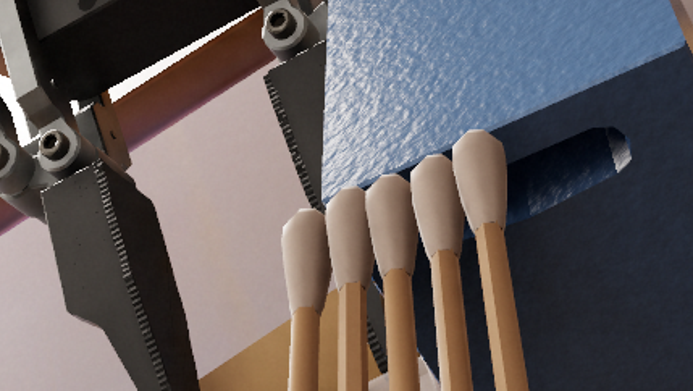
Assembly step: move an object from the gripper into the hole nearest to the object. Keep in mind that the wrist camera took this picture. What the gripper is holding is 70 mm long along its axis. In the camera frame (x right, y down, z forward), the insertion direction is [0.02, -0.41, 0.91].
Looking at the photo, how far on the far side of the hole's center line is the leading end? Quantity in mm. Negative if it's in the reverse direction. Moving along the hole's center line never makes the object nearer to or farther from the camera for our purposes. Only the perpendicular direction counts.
-5
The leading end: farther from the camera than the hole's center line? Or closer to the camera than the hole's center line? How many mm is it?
closer, 5 mm
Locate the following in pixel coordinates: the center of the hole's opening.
[520, 190]
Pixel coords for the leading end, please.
[395, 178]
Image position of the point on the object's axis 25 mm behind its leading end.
[406, 371]
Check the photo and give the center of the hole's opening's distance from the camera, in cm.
14.0 cm
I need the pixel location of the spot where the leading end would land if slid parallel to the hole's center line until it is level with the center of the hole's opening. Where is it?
[394, 158]
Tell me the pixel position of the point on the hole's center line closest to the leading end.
[523, 210]
